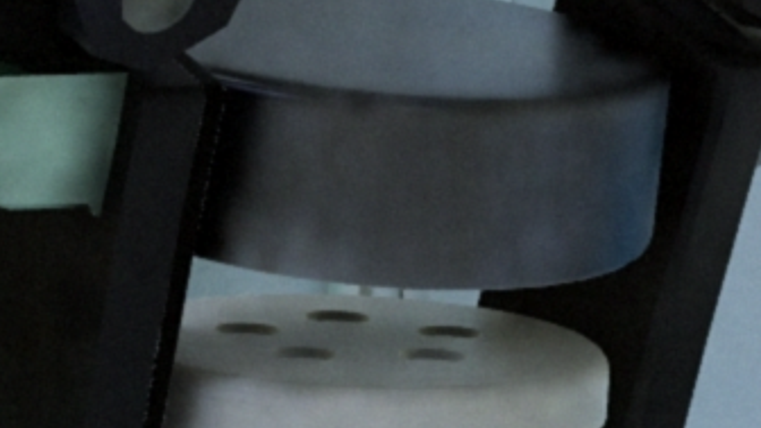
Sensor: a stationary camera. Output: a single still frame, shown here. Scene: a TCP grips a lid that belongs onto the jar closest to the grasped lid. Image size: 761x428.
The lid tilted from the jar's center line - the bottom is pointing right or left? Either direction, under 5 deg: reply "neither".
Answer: neither

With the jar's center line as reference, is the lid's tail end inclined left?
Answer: No

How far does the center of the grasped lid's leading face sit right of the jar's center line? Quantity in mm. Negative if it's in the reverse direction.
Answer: 1

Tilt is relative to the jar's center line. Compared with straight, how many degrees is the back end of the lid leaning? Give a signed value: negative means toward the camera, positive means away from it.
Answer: -5°

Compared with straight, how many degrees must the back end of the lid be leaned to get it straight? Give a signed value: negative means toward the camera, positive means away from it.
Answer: +5°

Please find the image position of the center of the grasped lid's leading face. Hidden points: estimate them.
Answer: [366, 213]

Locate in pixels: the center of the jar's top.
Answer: [353, 336]

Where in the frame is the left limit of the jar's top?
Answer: [95, 325]

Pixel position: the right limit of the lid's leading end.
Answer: [650, 239]

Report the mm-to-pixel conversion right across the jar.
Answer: 13.1

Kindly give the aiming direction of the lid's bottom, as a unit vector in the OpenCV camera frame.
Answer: [-0.11, 0.96, 0.27]

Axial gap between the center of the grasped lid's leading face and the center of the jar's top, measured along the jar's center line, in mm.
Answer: 10 mm

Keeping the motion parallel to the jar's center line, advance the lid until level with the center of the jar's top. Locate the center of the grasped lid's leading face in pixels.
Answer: [361, 336]
